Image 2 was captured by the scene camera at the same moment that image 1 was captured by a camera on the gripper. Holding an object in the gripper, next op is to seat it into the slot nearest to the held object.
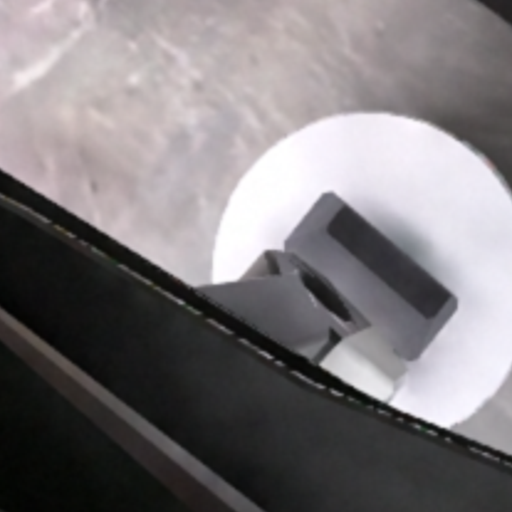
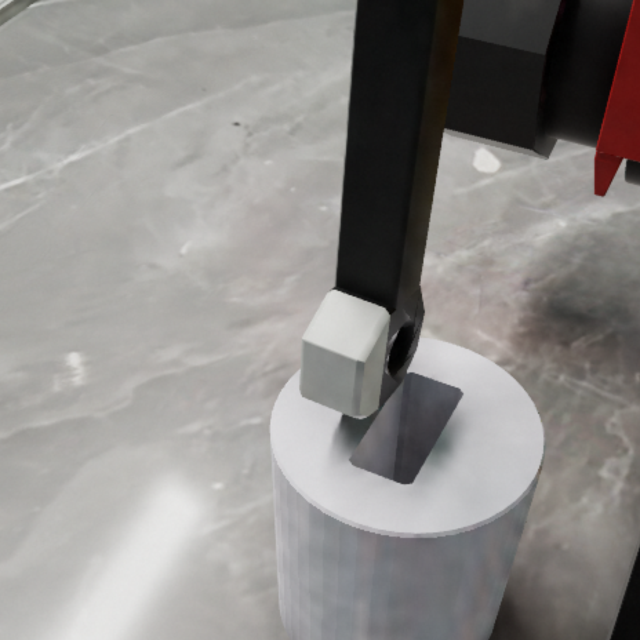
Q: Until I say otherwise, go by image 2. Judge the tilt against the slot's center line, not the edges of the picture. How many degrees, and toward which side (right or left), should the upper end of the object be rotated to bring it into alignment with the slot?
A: 2° to the left

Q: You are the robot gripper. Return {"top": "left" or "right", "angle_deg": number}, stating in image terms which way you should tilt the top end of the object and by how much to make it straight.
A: {"top": "left", "angle_deg": 2}

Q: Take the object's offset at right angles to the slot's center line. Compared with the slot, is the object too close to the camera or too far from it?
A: Too far

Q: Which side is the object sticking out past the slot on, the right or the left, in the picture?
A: left

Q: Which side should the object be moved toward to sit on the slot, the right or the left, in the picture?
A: right

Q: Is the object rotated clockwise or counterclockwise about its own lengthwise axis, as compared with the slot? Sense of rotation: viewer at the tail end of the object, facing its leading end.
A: clockwise

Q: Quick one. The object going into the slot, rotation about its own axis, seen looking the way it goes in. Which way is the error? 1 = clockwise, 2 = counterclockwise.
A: 1

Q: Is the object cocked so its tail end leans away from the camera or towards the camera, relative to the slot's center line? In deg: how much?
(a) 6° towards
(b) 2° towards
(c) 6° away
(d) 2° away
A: c
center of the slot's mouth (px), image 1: (369, 274)
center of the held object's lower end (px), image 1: (328, 332)
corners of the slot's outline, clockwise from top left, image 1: (327, 187), (462, 302), (412, 365), (278, 247)
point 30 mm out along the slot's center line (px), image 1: (333, 306)
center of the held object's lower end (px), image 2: (359, 391)
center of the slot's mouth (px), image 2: (408, 425)
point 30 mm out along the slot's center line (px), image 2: (427, 268)
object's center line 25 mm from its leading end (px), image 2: (375, 248)
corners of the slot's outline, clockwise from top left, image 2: (406, 370), (465, 390), (410, 487), (346, 463)
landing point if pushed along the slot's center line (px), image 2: (358, 410)
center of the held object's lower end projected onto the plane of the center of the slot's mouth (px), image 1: (333, 327)

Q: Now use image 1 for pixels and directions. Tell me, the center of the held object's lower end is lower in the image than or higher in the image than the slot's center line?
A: lower
